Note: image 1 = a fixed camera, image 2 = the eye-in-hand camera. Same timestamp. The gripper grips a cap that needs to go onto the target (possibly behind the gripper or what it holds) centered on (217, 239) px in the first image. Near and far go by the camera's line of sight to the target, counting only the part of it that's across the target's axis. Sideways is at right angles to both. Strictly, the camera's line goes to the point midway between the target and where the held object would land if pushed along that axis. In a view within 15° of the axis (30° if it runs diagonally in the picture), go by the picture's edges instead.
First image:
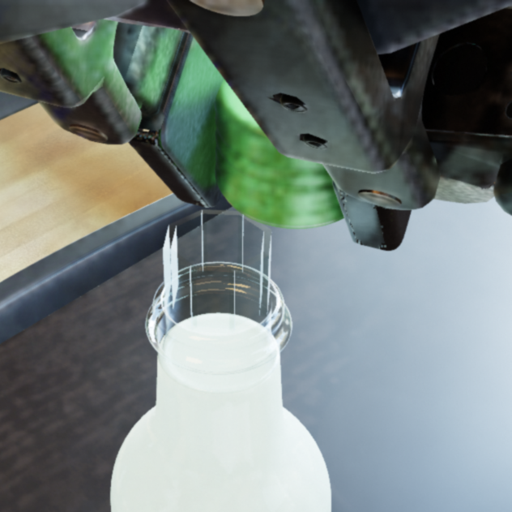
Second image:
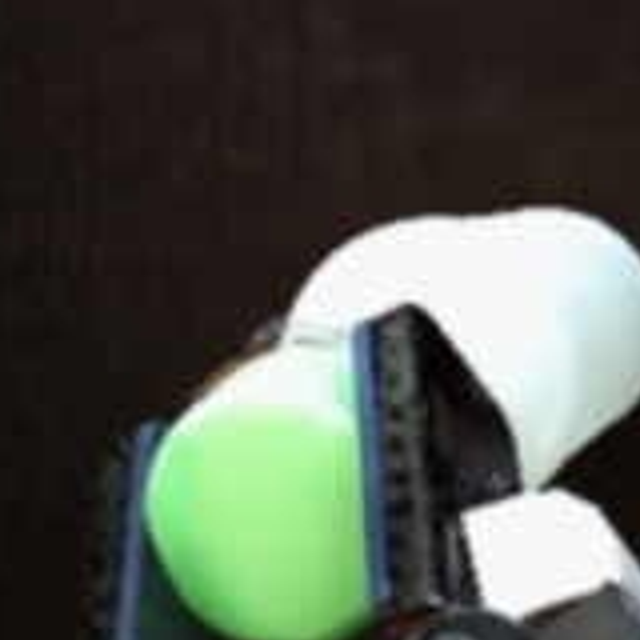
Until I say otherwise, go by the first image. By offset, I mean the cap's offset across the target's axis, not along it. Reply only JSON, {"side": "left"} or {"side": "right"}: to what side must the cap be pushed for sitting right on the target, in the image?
{"side": "left"}
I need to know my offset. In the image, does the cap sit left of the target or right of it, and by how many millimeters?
Right of it, 13 mm
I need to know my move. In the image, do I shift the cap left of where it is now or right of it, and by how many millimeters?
Left of it, 13 mm
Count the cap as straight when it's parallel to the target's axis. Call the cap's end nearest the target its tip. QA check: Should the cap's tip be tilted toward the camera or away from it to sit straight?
The tip should be tilted 9° toward the camera.
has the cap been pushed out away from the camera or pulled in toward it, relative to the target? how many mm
pulled in toward the camera, 9 mm
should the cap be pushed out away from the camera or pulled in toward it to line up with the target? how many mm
pushed out away from the camera, 9 mm
